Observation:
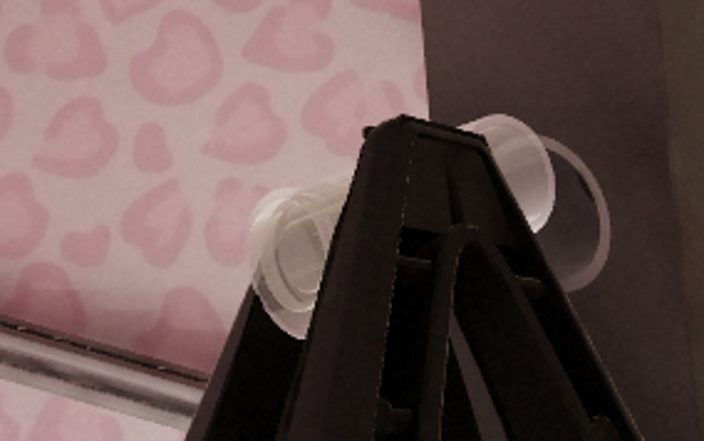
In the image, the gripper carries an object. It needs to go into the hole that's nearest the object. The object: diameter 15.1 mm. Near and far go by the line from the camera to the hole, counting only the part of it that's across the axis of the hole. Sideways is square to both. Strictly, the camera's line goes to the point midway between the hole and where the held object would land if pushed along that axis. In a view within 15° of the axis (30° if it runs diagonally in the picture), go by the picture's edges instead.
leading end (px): (508, 174)
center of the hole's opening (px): (542, 212)
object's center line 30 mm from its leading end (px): (335, 243)
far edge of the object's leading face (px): (471, 196)

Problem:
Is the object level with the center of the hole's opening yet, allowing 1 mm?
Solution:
no
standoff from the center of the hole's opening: 6 mm
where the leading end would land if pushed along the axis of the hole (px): (533, 160)

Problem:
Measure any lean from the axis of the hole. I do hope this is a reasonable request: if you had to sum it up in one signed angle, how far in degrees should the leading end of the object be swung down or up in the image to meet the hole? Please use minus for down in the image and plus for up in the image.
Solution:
+4°

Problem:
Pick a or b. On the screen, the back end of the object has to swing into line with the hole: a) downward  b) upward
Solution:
a

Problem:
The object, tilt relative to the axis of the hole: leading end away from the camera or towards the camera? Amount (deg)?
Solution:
towards, 2 deg

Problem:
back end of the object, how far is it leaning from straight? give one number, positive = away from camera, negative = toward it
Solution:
+2°
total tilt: 4 deg
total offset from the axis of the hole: 7 mm
